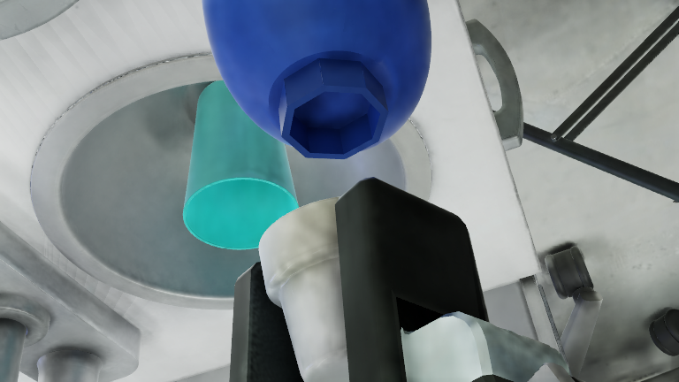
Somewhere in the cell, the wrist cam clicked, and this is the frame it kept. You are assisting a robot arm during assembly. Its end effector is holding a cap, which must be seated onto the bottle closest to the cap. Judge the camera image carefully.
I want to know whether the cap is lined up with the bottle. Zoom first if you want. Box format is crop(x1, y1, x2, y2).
crop(150, 10, 460, 320)
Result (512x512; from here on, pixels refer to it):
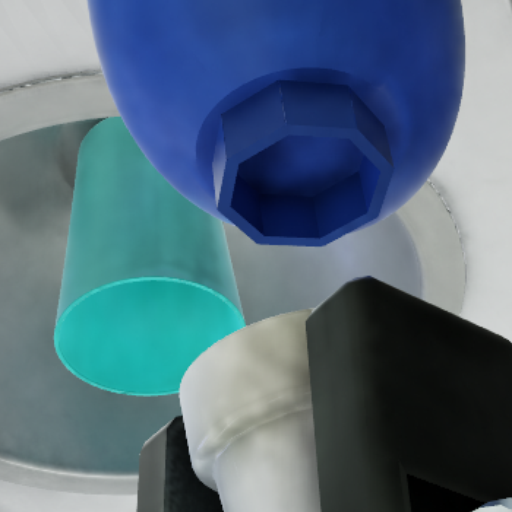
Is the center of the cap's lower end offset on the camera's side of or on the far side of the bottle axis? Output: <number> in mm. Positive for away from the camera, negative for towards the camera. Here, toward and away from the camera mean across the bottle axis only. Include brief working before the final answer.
Leading end at (300, 369), bottle at (304, 189)
Gap along the axis ≈ 21.0 mm
Pushed straight on, it lands at (280, 217)
Its miss has a component of 24.2 px away from the camera
Scale that way ≈ 6.34 px/mm
Offset = 24.2 / 6.34 = 3.8 mm
Final answer: 3.8
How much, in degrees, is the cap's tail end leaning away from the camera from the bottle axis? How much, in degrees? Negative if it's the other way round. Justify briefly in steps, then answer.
If it were straight, the cap would be seen about 54° from end-on
It's seen about 63° from end-on
Its tail end leans 63 - 54 = 9° away from the camera, so its leading end points towards the camera
Final answer: 9
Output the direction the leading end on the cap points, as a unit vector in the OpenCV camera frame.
[-0.22, -0.84, 0.50]
